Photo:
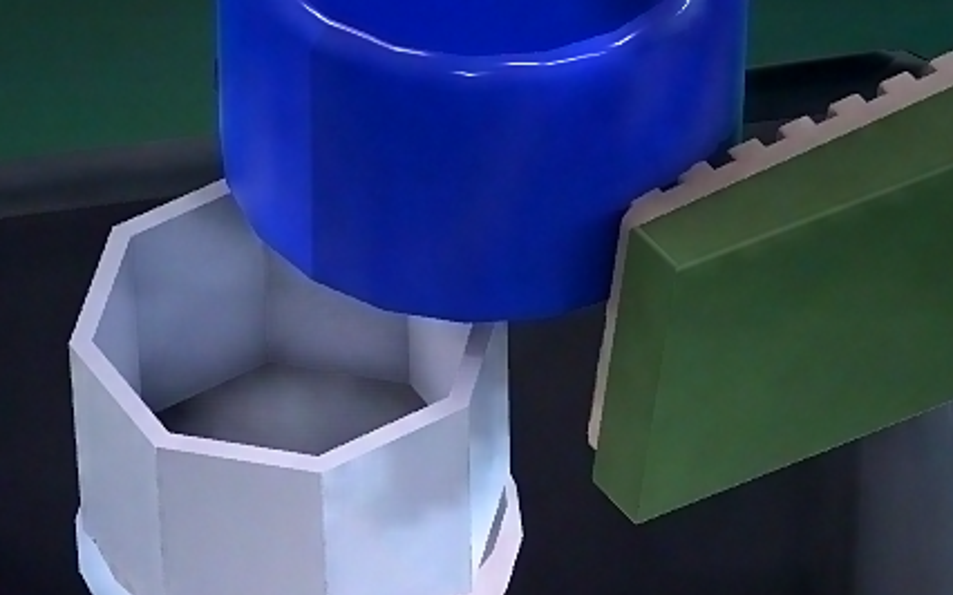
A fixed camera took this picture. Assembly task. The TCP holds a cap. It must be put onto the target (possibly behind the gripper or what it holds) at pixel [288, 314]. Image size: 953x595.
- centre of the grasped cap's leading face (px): (480, 138)
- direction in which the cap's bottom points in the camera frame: [-0.01, 0.67, 0.74]
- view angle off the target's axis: 45°
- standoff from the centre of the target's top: 7.8 mm
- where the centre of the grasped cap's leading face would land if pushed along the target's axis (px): (482, 222)

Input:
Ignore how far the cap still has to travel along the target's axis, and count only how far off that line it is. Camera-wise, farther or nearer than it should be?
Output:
Farther

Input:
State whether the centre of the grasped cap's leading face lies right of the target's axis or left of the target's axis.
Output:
right

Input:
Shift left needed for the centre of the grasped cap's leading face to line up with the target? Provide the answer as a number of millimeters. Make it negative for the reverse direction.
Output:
13.0

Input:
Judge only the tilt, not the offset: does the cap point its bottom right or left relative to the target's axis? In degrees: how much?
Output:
1° left

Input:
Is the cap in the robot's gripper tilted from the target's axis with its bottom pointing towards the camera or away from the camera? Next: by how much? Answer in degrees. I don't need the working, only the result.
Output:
0°
